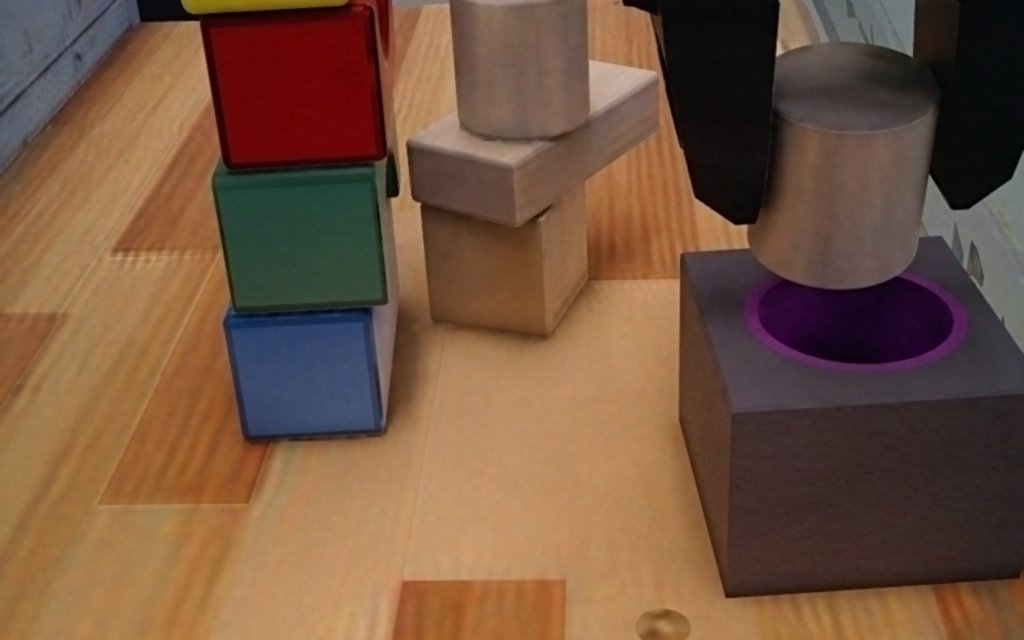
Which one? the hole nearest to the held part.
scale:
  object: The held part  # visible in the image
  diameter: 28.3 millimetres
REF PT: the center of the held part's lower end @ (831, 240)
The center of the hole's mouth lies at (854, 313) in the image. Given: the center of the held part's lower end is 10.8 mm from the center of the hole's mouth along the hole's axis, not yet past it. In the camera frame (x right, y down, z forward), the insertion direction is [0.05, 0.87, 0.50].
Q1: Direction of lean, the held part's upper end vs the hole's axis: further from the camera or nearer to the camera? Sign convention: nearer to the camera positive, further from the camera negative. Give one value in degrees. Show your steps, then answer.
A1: Lower end at (831, 240)
30 mm back along its center line: (848, 85)
If it were straight, that would be at (842, 72)
The difference has a component of 10.4 px nearer to the camera
At about 2.21 px/mm, that's 10.4 / 2.21 = 4.7 mm
Its upper end leans asin(4.7 / 30) = 9° that way, so its lower end points further from the camera
So: 9
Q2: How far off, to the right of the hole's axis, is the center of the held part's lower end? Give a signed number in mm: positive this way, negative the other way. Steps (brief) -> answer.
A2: Lower end at (831, 240), hole at (854, 313)
Gap along the axis ≈ 10.8 mm
Pushed straight in, it lands at (827, 295)
Its miss has a component of 28.1 px to the left
Scale that way ≈ 5.97 px/mm
Offset = 28.1 / 5.97 = 4.7 mm
So: -4.7
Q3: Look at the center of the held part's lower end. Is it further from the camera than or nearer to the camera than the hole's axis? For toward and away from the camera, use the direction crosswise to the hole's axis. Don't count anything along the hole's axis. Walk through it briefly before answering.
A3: Lower end at (831, 240), hole at (854, 313)
Gap along the axis ≈ 10.8 mm
Pushed straight in, it lands at (827, 295)
Its miss has a component of 16.2 px further from the camera
Scale that way ≈ 2.82 px/mm
Offset = 16.2 / 2.82 = 5.7 mm
So: Further
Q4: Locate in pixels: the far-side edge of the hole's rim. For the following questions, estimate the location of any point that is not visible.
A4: (856, 269)
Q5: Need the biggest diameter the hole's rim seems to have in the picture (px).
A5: 197 px
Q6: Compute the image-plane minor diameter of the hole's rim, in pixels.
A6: 94 px
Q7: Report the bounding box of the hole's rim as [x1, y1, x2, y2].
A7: [757, 269, 953, 363]
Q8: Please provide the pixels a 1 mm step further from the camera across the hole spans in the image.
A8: 2.9
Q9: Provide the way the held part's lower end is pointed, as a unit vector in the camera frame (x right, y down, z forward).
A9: [0.05, 0.78, 0.63]
